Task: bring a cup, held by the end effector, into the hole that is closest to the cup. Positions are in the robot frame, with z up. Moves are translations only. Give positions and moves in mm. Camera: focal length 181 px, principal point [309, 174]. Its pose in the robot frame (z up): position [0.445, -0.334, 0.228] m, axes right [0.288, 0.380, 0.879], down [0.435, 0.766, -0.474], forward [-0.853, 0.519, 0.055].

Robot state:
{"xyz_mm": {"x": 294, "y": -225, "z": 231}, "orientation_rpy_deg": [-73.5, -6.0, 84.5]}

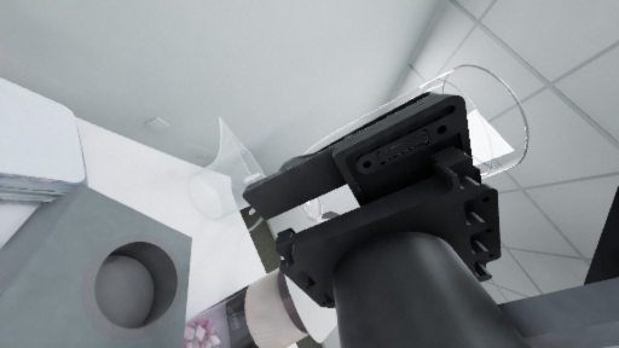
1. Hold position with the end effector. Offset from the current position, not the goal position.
{"x": 0, "y": 0, "z": 0}
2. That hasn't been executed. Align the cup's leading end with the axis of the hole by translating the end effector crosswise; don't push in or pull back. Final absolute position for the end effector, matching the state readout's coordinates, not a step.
{"x": 293, "y": -225, "z": 231}
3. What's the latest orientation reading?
[-73.5, -6.0, 84.5]
